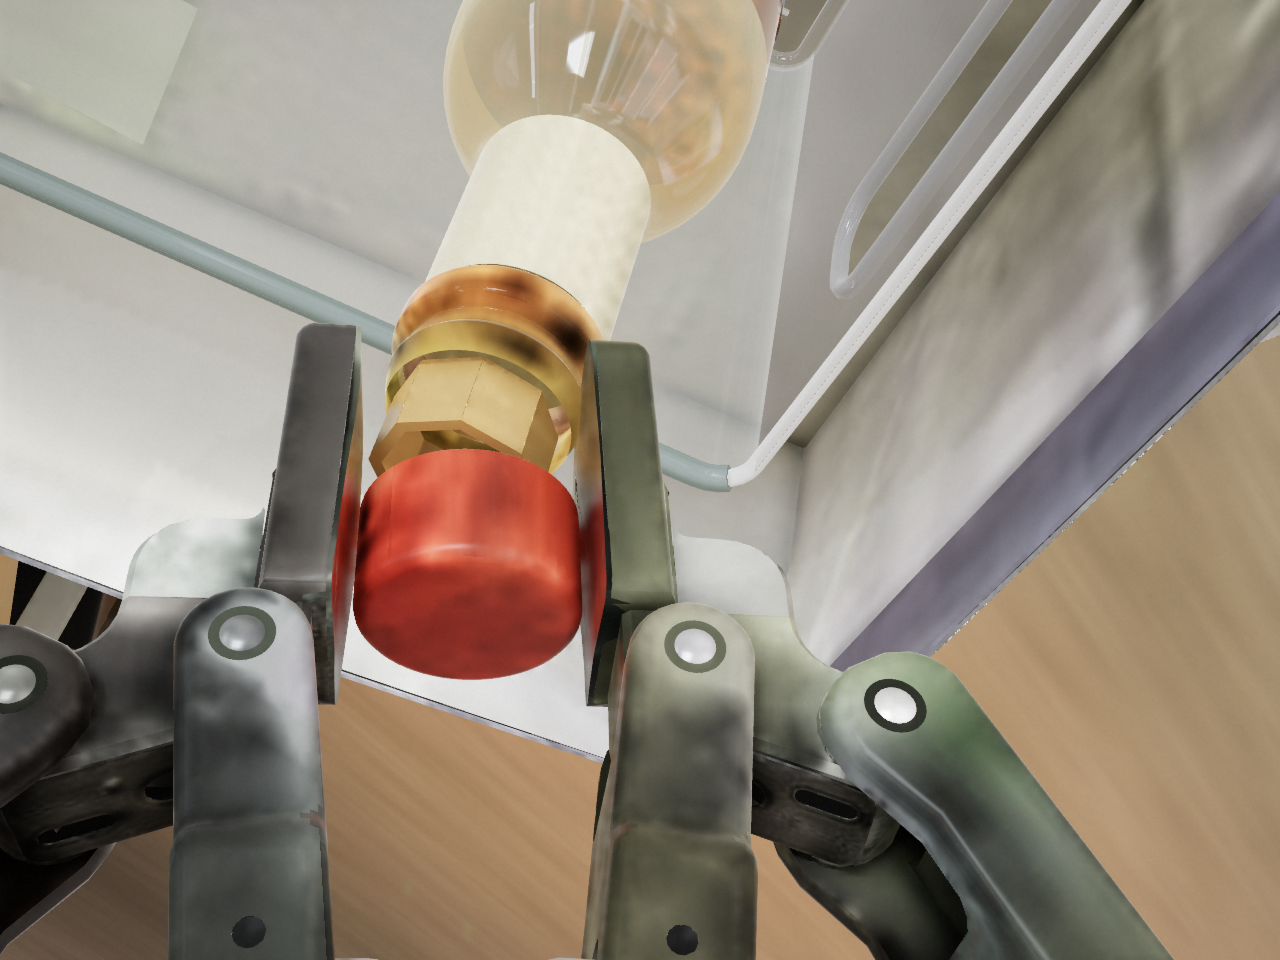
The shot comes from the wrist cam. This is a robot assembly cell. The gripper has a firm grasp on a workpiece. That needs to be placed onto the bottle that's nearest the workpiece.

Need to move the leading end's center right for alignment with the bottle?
No
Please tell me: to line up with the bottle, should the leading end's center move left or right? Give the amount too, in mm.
3.0 mm left
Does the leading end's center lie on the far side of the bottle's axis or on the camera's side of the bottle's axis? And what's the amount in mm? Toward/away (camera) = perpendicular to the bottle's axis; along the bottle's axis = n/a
1.1 mm to the far side
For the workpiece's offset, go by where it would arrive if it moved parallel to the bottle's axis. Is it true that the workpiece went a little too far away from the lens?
Yes
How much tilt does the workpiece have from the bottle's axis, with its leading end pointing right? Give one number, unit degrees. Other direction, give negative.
-13
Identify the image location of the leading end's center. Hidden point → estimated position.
(470, 519)
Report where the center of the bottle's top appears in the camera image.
(454, 480)
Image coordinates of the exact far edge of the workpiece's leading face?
(447, 582)
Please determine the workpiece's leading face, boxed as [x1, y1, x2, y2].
[359, 448, 578, 583]
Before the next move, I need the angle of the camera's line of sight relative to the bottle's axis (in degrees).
50
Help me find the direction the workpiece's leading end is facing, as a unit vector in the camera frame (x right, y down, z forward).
[-0.04, -0.77, 0.63]
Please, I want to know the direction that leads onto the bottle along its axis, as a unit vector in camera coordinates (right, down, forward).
[0.17, -0.72, 0.67]
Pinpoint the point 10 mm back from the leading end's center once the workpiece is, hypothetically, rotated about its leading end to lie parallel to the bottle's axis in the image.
(446, 588)
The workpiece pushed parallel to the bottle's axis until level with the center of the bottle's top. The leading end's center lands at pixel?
(478, 495)
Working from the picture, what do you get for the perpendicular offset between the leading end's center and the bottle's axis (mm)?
3.2
